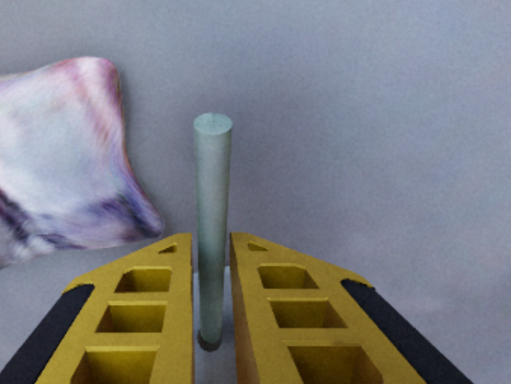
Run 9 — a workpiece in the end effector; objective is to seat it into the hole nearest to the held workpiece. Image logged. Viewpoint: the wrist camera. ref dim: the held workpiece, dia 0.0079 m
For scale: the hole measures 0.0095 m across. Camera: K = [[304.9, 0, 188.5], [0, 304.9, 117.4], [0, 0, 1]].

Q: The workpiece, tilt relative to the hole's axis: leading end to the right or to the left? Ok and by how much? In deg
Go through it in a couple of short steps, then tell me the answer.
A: Leading end at x=210, y=330
50 mm back along its center line: x=211, y=254
If it were straight, that would be at x=207, y=243
The difference has a component of 3.2 px to the right
At about 3.39 px/mm, that's 3.2 / 3.39 = 0.9 mm
Its tail end leans asin(0.9 / 50) = 1° that way, so its leading end points to the left
Final answer: Left, 1°

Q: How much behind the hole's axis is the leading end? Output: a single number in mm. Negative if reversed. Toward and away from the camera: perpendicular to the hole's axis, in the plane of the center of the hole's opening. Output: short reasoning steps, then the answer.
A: Leading end at x=210, y=330, hole at x=209, y=337
Gap along the axis ≈ 0.8 mm
Pushed straight in, it lands at x=210, y=331
Its miss has a component of 5.3 px away from the viewer
Scale that way ≈ 2.93 px/mm
Offset = 5.3 / 2.93 = 1.8 mm
Final answer: 1.8

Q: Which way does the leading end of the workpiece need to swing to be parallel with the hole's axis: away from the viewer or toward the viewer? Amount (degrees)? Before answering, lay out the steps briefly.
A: If it were straight, the workpiece would be seen about 25° from end-on
It's seen about 21° from end-on
Its tail end leans 25 - 21 = 4° toward the viewer, so its leading end points away from the viewer
Final answer: Toward, 4°

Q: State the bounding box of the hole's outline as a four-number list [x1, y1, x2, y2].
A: [196, 323, 222, 352]

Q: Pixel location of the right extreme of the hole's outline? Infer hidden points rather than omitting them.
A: x=222, y=337

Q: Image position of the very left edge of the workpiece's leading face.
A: x=200, y=330

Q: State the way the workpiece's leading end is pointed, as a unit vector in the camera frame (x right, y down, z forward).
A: [0.04, 0.83, 0.56]

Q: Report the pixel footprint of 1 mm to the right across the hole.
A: 2.7

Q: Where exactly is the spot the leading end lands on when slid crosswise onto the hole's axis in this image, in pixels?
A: x=209, y=336
